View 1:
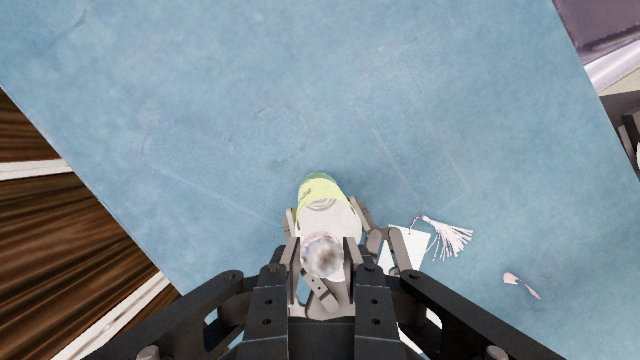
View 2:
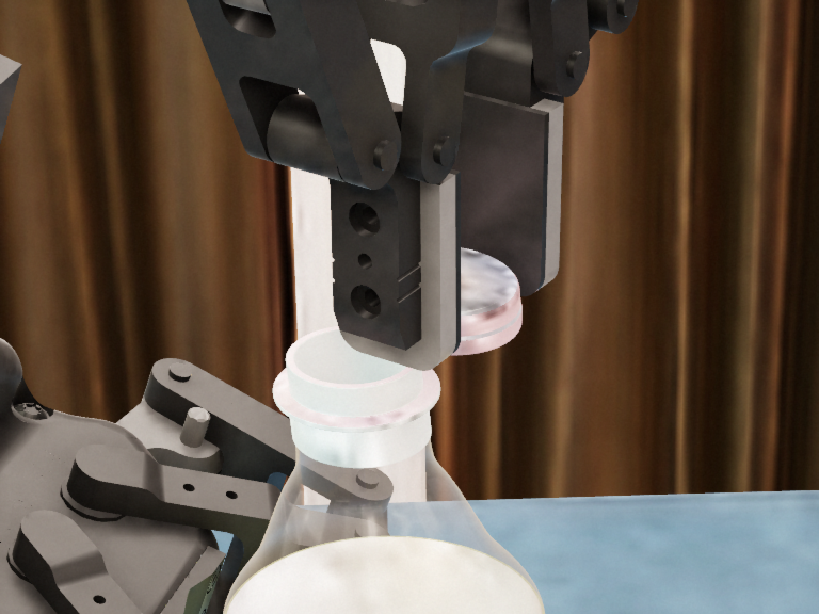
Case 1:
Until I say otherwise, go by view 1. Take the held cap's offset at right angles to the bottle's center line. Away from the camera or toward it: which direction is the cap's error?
Toward the camera.
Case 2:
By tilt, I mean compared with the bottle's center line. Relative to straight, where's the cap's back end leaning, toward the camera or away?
It's leaning toward the camera.
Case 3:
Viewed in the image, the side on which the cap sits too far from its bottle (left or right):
Left
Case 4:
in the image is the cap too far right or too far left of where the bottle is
too far left
